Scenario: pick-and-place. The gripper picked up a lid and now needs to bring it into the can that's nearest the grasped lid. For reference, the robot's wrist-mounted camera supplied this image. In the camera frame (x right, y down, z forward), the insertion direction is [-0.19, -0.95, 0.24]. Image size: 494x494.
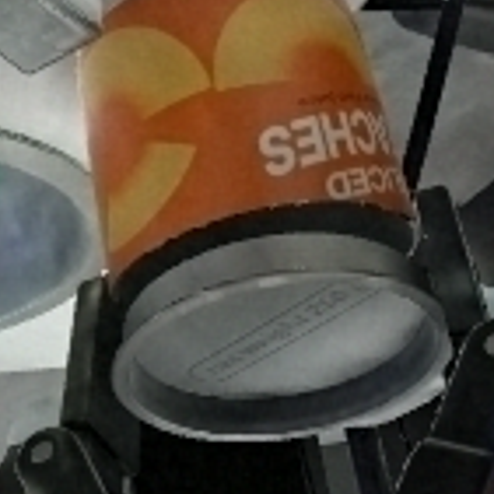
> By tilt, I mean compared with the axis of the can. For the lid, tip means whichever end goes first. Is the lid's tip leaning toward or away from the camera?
It's leaning away from the camera.

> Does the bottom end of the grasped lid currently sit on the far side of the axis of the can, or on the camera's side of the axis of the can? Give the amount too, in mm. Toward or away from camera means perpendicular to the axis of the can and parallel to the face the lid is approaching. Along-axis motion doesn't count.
6.0 mm to the camera's side

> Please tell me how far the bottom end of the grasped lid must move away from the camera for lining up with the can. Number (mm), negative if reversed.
6.0

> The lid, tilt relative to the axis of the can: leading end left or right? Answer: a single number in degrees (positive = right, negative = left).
3

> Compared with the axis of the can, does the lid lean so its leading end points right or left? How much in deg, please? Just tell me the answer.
3 deg right

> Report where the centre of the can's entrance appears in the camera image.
(267,272)

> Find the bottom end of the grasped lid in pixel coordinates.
(279,326)

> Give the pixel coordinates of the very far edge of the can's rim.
(277,317)

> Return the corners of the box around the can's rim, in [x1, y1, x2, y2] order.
[117, 202, 413, 325]

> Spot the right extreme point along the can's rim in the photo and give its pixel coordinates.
(415,240)

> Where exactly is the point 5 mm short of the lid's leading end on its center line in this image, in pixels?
(282,349)

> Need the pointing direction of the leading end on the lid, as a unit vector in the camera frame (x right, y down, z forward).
[-0.11, -0.89, 0.45]

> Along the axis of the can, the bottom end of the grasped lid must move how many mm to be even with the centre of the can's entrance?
13.8 mm

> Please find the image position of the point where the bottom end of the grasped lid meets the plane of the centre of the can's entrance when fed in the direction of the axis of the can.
(265,261)

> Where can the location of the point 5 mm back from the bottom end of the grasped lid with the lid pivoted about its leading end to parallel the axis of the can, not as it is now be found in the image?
(284,351)
